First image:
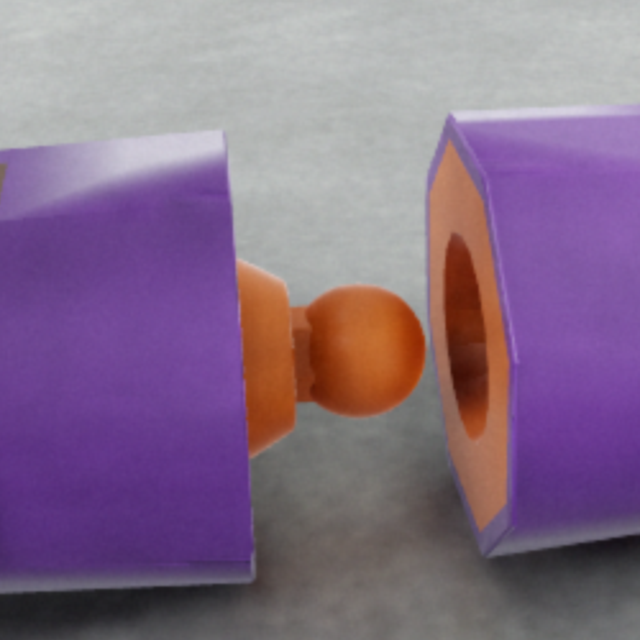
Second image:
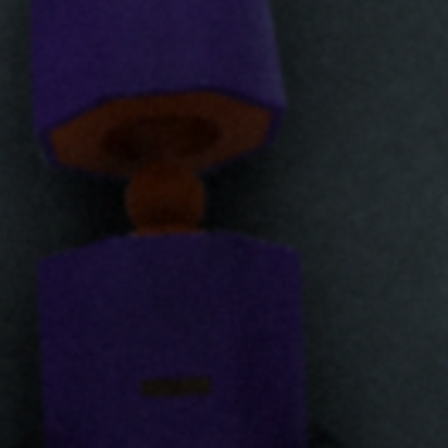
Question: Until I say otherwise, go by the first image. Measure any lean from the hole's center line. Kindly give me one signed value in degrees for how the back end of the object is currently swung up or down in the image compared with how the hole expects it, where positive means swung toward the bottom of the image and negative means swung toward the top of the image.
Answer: -3°
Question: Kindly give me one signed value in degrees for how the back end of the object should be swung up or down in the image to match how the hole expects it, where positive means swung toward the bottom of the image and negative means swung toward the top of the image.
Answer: +3°
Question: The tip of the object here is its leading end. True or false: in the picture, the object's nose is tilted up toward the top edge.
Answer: False
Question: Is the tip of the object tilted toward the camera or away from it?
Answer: toward
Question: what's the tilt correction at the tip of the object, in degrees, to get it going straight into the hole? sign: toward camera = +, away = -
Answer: -2°
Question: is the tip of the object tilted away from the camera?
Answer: no
